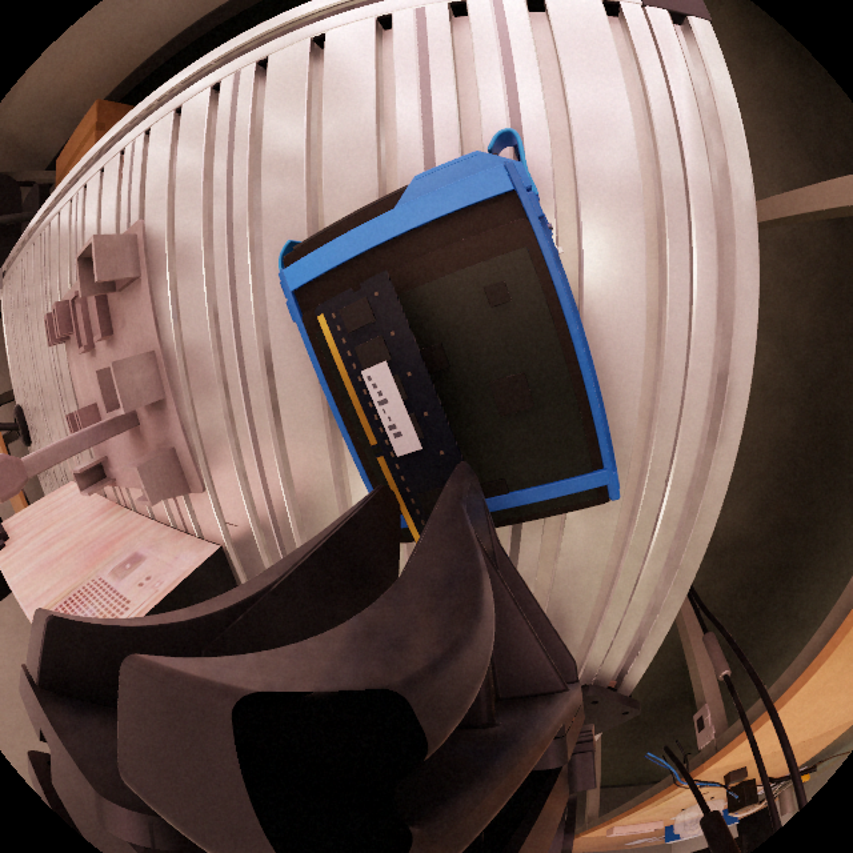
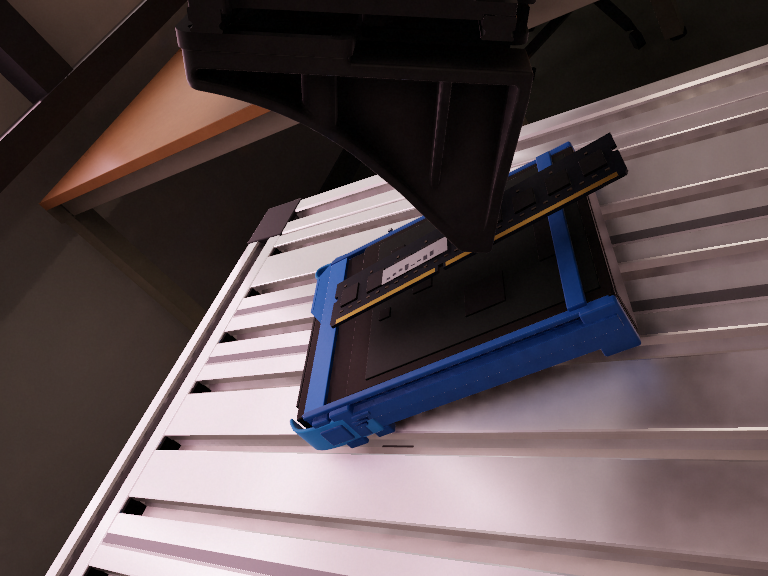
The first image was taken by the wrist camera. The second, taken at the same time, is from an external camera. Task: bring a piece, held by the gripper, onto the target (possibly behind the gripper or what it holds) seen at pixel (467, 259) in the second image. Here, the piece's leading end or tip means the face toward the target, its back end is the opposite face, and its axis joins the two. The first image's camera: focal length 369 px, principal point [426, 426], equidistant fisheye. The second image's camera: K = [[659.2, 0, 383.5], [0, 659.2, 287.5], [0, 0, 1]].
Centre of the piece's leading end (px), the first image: [422, 463]
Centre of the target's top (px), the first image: [457, 414]
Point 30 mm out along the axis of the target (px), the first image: [439, 443]
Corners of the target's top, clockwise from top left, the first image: [303, 337], [541, 240], [612, 496], [393, 540]
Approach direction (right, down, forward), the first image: [0.26, -0.33, 0.91]
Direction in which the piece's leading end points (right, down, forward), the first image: [0.23, -0.28, 0.93]
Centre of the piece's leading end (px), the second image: [464, 239]
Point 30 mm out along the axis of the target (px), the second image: [432, 212]
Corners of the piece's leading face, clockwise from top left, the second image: [340, 287], [612, 137], [631, 175], [332, 331]
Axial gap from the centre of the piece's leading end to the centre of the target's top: 19 mm
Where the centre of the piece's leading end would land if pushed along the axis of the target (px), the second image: [487, 270]
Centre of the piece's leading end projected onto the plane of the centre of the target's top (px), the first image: [435, 443]

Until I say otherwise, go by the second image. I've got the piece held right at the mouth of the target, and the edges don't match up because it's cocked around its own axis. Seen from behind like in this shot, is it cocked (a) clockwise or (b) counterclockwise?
b

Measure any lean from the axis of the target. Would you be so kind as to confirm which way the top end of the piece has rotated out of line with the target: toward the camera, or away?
Away

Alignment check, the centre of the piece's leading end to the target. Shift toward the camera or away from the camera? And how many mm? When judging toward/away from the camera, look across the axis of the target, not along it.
Away, 15 mm
